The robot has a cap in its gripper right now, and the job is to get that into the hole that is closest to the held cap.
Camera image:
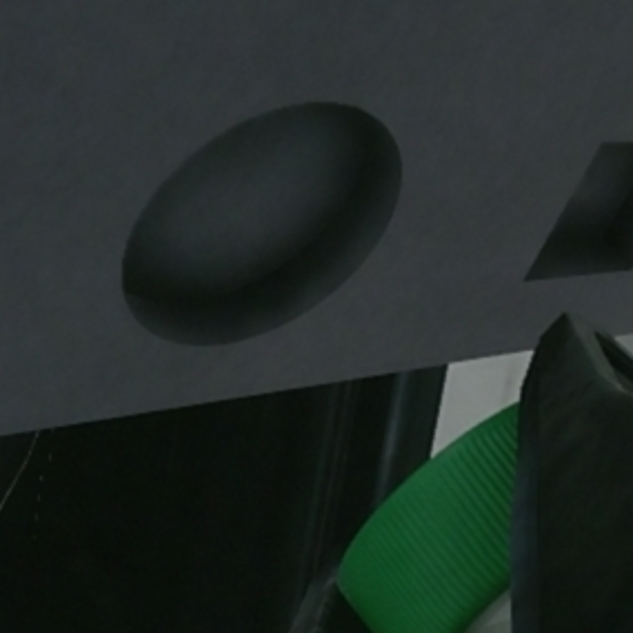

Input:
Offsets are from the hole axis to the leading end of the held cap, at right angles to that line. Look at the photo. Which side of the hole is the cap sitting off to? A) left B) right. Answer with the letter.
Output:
A
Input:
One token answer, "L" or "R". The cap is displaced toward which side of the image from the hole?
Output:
L
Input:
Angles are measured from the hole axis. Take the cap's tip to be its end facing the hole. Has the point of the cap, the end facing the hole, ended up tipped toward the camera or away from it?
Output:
Toward the camera
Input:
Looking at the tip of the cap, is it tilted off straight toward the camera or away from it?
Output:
Toward
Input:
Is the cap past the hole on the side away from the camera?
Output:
No
